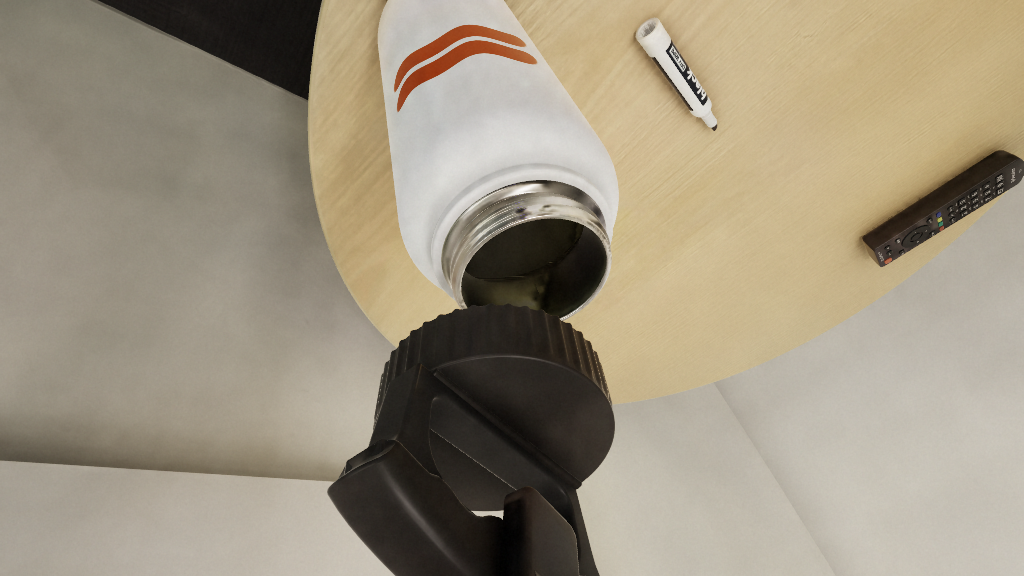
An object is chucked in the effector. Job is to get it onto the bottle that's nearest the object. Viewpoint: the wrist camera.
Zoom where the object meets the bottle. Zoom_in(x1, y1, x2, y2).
zoom_in(210, 56, 730, 576)
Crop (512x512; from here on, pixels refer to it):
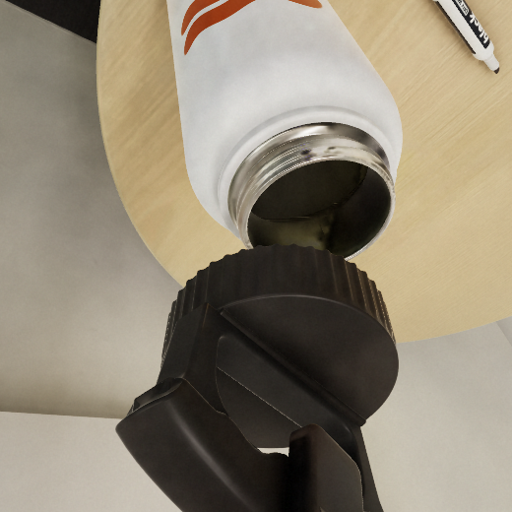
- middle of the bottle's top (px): (320, 220)
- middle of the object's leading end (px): (278, 329)
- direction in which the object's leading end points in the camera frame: [-0.07, -0.57, 0.82]
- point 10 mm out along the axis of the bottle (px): (328, 240)
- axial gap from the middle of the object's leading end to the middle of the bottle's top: 36.3 mm
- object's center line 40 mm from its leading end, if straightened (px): (308, 455)
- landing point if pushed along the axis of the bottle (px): (259, 247)
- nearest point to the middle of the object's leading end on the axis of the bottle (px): (350, 300)
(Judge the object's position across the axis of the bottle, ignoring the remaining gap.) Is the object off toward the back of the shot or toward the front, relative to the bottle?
Toward the back
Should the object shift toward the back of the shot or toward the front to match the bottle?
Toward the front
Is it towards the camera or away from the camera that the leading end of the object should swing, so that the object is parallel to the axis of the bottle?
towards
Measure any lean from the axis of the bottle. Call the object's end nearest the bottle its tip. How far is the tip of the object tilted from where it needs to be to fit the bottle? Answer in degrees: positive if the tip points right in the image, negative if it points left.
+7°
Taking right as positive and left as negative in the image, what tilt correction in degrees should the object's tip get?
-7°
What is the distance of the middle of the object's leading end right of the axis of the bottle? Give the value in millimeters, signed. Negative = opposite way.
-24.4
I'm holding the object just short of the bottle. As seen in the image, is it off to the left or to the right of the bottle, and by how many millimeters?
To the left, 24.4 mm
